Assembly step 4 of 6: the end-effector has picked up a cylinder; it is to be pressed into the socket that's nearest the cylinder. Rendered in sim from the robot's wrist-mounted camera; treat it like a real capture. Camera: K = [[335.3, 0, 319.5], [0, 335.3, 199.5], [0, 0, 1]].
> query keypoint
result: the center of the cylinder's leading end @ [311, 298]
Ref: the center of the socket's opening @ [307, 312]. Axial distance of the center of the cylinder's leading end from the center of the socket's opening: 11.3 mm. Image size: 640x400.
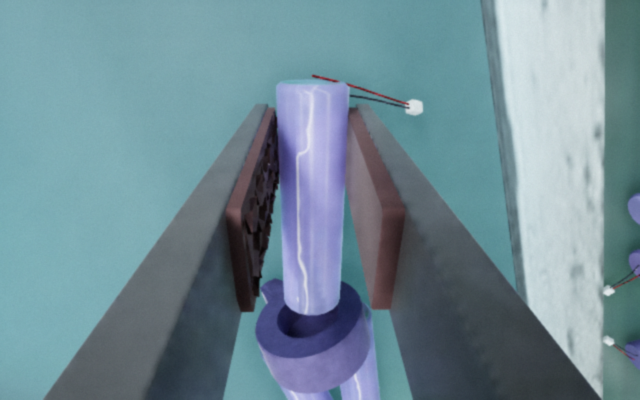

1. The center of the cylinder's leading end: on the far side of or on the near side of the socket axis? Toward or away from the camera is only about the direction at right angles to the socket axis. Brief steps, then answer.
Leading end at [311, 298], socket at [307, 312]
Gap along the axis ≈ 11.3 mm
Pushed straight in, it lands at [320, 323]
Its miss has a component of 14.8 px to the near side
Scale that way ≈ 1.97 px/mm
Offset = 14.8 / 1.97 = 7.5 mm
=> near side
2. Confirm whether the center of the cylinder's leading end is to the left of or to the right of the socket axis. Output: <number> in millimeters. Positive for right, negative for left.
2.9
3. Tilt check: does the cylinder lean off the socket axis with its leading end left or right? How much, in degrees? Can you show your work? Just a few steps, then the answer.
Leading end at [311, 298]
50 mm back along its center line: [312, 149]
If it were straight, that would be at [265, 154]
The difference has a component of 46.3 px right
At about 3.71 px/mm, that's 46.3 / 3.71 = 12.5 mm
Its back end leans asin(12.5 / 50) = 14° that way, so its leading end points left
=> 14° left
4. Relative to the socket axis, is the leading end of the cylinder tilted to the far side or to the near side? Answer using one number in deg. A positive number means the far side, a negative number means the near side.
4
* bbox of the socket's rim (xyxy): [277, 291, 338, 337]
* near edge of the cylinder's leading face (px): [318, 317]
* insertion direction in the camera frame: [0.24, 0.89, 0.39]
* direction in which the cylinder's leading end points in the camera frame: [-0.02, 0.92, 0.40]
